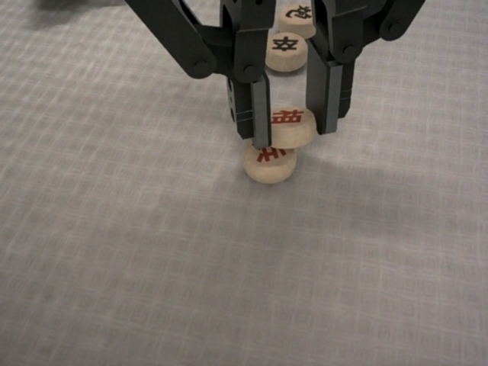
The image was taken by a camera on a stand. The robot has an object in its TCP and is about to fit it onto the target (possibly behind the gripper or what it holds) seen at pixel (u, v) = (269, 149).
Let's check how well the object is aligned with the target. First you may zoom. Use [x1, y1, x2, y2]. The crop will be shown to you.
[220, 70, 370, 220]
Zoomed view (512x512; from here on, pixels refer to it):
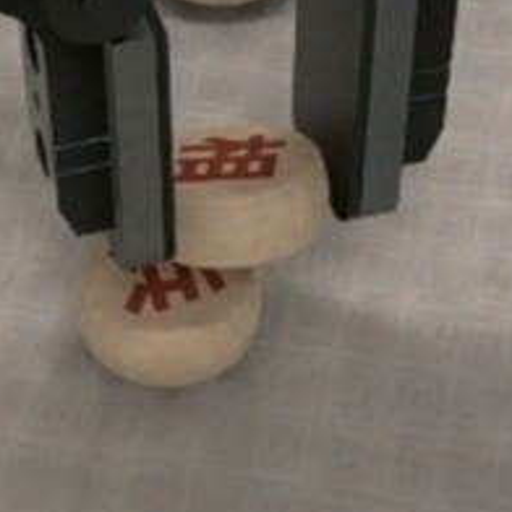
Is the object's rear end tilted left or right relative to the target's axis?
left
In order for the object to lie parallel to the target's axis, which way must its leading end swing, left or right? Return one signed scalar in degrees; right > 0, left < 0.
-5
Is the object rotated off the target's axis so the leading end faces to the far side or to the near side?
near side
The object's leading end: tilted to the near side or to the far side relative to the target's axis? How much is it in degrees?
near side, 18 degrees
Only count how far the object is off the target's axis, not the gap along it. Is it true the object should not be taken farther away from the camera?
Yes
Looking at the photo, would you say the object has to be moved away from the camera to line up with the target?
No
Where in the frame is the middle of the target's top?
[167, 271]
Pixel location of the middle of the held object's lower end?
[237, 232]
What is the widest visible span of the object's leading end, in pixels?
180 px
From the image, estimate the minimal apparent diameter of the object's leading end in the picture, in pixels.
78 px
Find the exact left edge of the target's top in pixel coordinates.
[79, 273]
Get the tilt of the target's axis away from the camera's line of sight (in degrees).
46 degrees
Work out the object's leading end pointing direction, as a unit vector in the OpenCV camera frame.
[0.13, 0.86, 0.49]
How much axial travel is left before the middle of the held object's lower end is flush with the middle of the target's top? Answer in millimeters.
4.6 mm
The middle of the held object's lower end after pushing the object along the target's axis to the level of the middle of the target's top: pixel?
[237, 257]
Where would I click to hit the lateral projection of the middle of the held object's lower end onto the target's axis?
[166, 246]
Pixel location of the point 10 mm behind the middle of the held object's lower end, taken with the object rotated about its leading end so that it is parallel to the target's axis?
[237, 175]
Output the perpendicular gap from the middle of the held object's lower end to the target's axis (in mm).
9.6 mm
